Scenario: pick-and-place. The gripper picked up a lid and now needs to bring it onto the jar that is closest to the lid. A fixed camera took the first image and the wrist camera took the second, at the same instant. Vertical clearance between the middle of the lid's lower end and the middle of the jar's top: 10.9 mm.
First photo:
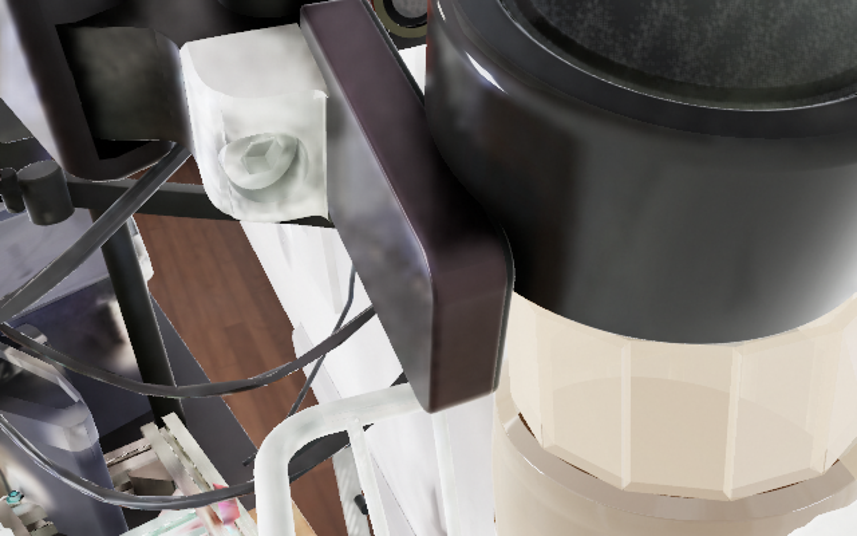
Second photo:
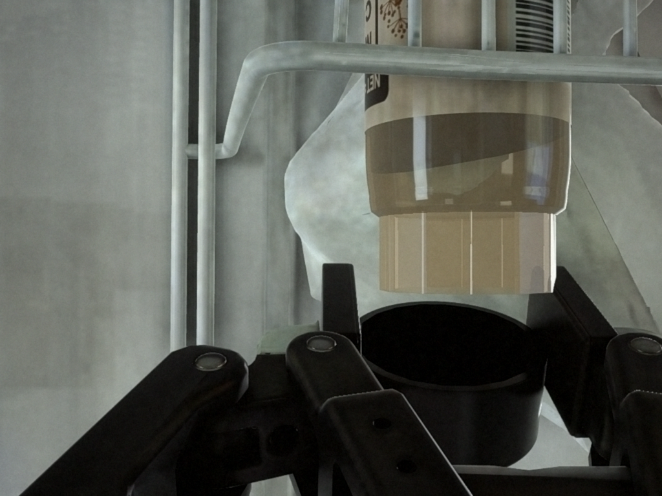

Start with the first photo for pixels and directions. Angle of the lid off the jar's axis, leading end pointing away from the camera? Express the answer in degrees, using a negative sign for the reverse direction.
16.5
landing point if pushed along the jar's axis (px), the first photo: [650, 261]
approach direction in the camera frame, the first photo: [0.11, 0.86, 0.50]
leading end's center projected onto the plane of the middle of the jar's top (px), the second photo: [445, 290]
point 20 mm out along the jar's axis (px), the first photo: [690, 60]
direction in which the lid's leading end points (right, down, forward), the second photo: [0.01, -0.94, -0.34]
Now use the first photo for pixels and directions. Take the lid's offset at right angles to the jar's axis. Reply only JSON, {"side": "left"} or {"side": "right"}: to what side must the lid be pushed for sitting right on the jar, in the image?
{"side": "right"}
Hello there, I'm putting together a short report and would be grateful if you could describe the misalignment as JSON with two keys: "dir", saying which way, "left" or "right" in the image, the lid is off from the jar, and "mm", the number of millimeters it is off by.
{"dir": "left", "mm": 3.4}
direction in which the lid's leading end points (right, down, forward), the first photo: [-0.03, 0.67, 0.75]
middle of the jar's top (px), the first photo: [684, 248]
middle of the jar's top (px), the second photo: [465, 291]
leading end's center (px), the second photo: [444, 340]
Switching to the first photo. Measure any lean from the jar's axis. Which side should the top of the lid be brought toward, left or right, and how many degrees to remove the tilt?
Left, 11.3°
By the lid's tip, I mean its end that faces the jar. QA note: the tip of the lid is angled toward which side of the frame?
Left
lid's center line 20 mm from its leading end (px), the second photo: [439, 418]
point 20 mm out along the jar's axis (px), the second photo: [465, 382]
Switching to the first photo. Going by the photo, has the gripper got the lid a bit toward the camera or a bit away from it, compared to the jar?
A bit toward the camera, 2.9 mm.
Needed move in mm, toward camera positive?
-2.9 mm
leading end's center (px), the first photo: [650, 163]
